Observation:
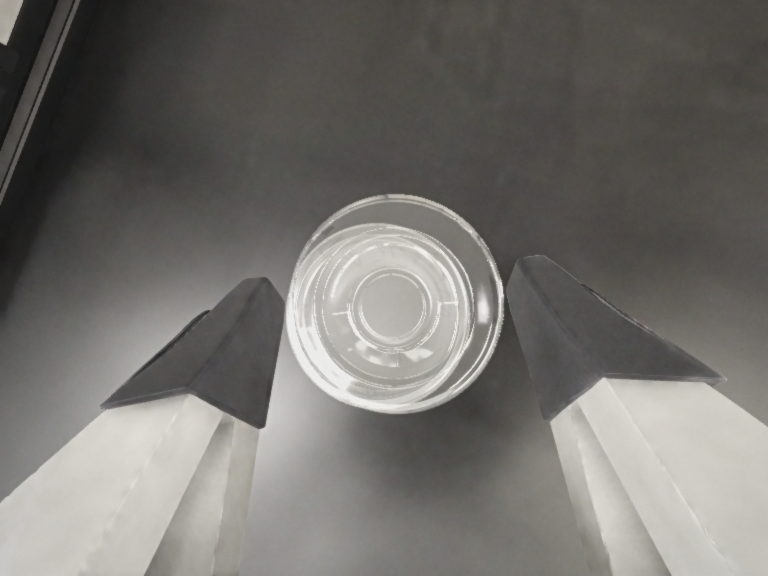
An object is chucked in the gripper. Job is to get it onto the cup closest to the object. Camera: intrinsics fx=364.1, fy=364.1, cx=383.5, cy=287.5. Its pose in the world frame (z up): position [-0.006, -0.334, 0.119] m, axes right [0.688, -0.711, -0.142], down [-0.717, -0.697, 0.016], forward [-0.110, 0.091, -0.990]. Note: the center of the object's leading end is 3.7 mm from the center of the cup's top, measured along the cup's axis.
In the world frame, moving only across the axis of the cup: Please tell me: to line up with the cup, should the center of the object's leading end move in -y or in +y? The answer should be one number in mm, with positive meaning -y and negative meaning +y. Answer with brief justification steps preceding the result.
Move right ≈ -5.1 mm, along [0.70, -0.72, 0.00]
Move down in the image ≈ 3.2 mm, along [-0.72, -0.70, 0.00]
y: -5.1 × -0.72 + 3.2 × -0.7 = 1.4 mm
So: -1.4
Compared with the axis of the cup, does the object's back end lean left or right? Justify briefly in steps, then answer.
Leading end at (394, 304)
10 mm back along its center line: (391, 308)
If it were straight, that would be at (388, 307)
The difference has a component of 3.0 px right
At about 5.13 px/mm, that's 3.0 / 5.13 = 0.6 mm
Its back end leans asin(0.6 / 10) = 3° that way, so its leading end points left
So: right
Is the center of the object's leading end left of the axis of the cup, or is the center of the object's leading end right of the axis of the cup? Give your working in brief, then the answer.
Leading end at (394, 304), cup at (374, 317)
Gap along the axis ≈ 3.7 mm
Pushed straight on, it lands at (395, 303)
Its miss has a component of 21.8 px right
Scale that way ≈ 4.27 px/mm
Offset = 21.8 / 4.27 = 5.1 mm
So: right
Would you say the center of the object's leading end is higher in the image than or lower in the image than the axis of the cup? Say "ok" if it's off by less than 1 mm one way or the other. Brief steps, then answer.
Leading end at (394, 304), cup at (374, 317)
Gap along the axis ≈ 3.7 mm
Pushed straight on, it lands at (395, 303)
Its miss has a component of 13.6 px up in the image
Scale that way ≈ 4.31 px/mm
Offset = 13.6 / 4.31 = 3.2 mm
So: higher
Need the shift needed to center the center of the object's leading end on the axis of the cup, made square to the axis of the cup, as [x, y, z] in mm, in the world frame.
[-5.8, 1.5, 0.0]
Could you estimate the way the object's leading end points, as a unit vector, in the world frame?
[-0.03, 0.05, -1.00]
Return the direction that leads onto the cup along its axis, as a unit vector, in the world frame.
[0.00, 0.00, -1.00]
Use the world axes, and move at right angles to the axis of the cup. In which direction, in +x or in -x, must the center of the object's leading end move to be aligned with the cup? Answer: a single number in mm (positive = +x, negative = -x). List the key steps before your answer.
Move right ≈ -5.1 mm, along [0.70, -0.72, 0.00]
Move down in the image ≈ 3.2 mm, along [-0.72, -0.70, 0.00]
x: -5.1 × 0.7 + 3.2 × -0.72 = -5.9 mm
So: -5.9
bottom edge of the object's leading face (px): (394, 412)
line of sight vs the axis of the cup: 11 degrees
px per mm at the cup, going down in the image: 4.3
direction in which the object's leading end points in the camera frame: [0.08, -0.03, 1.00]
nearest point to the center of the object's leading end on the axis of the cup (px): (371, 318)
